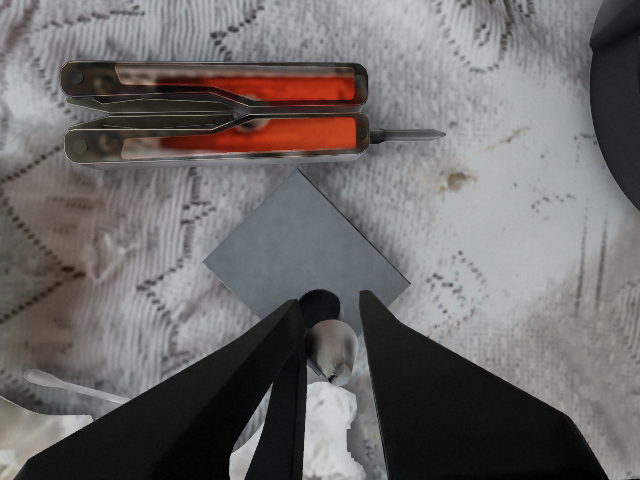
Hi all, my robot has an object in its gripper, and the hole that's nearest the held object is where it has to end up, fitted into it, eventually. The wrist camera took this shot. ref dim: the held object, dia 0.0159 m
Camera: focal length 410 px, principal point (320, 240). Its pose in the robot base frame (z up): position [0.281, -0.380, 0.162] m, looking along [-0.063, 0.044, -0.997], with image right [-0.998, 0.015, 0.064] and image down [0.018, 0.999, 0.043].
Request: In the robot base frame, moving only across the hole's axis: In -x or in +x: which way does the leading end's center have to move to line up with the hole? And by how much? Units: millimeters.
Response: +x, 1.6 mm
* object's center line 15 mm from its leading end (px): (338, 369)
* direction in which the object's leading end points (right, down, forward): [-0.10, -0.15, 0.98]
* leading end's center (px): (330, 345)
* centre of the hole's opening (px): (319, 313)
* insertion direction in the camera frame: [-0.06, -0.04, 1.00]

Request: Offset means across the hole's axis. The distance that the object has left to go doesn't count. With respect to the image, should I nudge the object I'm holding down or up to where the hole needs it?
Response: up

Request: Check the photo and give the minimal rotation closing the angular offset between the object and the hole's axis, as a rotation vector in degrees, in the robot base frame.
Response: [6, 2, 0]

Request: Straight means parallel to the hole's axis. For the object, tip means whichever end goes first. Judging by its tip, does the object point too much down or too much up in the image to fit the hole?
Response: up

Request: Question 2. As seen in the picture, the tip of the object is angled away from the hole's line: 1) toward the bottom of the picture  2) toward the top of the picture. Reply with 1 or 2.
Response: 2
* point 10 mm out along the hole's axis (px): (321, 320)
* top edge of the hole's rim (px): (319, 289)

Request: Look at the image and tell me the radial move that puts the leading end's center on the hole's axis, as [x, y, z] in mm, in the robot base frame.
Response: [1.6, -3.2, 0.0]
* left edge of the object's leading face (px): (303, 346)
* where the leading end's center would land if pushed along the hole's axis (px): (323, 322)
